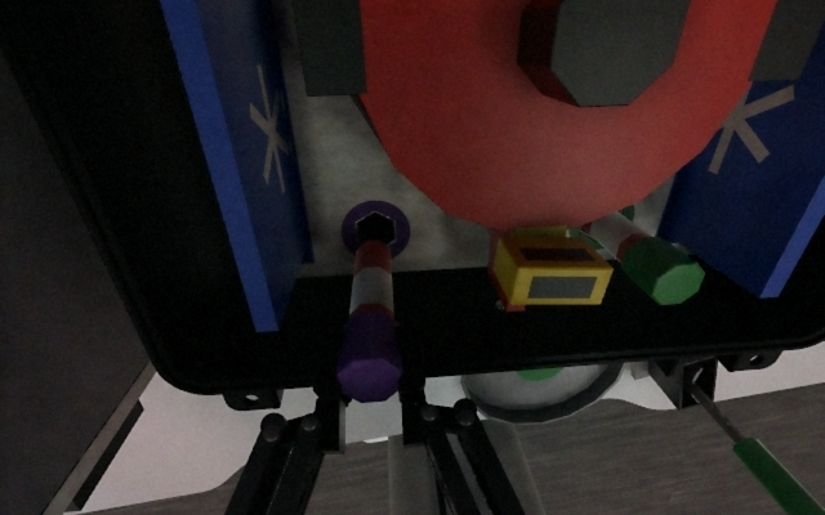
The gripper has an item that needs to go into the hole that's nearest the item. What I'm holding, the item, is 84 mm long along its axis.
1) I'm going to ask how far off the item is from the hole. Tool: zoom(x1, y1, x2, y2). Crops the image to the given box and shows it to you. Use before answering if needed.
zoom(300, 160, 430, 290)
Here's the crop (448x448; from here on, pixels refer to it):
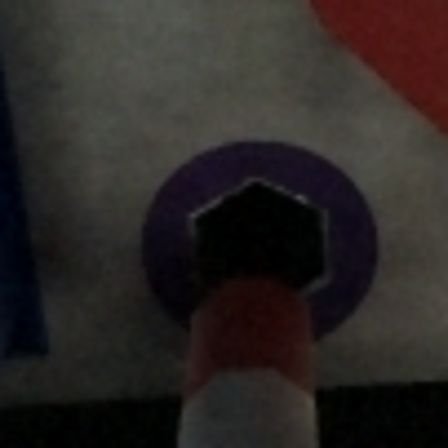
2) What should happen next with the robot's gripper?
Move the item 5.7 mm towards the camera. Then guide it straight in.
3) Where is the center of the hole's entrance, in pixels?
(260, 252)
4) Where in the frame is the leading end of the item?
(254, 298)
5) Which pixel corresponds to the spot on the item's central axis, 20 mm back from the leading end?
(252, 373)
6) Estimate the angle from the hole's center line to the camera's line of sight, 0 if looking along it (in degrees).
26
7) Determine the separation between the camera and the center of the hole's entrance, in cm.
18.5 cm
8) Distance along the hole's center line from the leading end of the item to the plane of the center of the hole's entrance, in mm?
2.9 mm
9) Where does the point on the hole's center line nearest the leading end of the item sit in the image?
(260, 261)
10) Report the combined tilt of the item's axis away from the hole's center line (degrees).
1
